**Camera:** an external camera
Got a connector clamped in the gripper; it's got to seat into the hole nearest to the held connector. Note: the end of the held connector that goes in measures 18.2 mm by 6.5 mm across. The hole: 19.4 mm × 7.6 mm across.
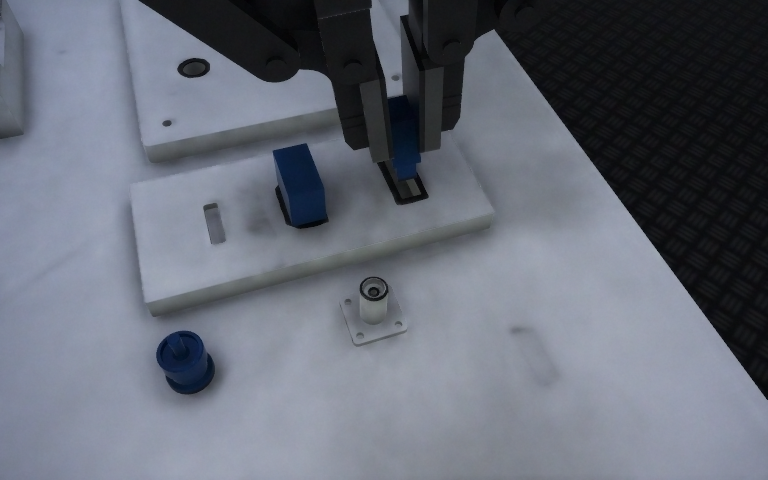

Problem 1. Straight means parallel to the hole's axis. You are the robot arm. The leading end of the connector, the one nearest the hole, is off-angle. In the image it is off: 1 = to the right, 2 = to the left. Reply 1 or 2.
1
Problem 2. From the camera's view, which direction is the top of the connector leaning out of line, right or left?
Left
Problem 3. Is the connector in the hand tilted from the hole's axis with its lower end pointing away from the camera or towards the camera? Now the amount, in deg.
Away, 9 degrees
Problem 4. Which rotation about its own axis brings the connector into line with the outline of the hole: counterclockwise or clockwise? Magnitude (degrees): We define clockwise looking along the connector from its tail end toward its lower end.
Counterclockwise, 6 degrees
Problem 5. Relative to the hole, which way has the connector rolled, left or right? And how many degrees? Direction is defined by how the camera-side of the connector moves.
Left, 6 degrees
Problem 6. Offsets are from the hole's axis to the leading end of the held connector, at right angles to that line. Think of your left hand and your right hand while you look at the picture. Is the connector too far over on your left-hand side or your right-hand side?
It's too far over on the left-hand side.
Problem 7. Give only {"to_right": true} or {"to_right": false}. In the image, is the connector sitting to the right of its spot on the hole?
{"to_right": false}
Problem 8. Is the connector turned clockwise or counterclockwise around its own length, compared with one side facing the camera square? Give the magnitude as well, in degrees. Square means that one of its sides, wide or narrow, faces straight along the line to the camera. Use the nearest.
Counterclockwise, 11 degrees
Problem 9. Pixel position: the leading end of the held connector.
(400, 158)
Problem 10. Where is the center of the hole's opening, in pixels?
(402, 176)
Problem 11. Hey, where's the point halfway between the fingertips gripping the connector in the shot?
(398, 119)
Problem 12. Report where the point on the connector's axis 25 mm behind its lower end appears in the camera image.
(397, 110)
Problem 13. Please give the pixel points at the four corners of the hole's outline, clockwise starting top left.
(383, 159), (403, 155), (422, 194), (401, 199)
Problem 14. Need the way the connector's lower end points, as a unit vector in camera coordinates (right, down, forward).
[0.07, 0.47, 0.88]
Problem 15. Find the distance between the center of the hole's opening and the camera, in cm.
21.6 cm
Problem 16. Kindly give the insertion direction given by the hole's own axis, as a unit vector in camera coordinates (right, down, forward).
[-0.03, 0.59, 0.81]
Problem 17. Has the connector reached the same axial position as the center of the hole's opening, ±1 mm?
No
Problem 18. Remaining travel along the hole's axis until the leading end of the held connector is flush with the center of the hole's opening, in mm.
8 mm
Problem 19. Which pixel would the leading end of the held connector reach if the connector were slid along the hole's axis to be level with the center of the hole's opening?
(399, 174)
